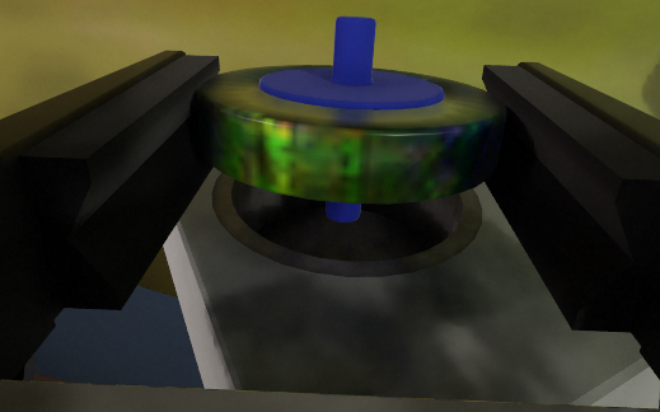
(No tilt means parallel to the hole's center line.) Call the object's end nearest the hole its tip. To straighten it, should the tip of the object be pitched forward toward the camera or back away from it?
The tip should be pitched back away from the camera.
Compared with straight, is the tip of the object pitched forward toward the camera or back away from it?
The tip is pitched forward toward the camera.
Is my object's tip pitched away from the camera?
No.
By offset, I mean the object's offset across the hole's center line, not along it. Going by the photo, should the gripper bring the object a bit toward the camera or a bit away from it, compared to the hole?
A bit away from the camera, 19.6 mm.
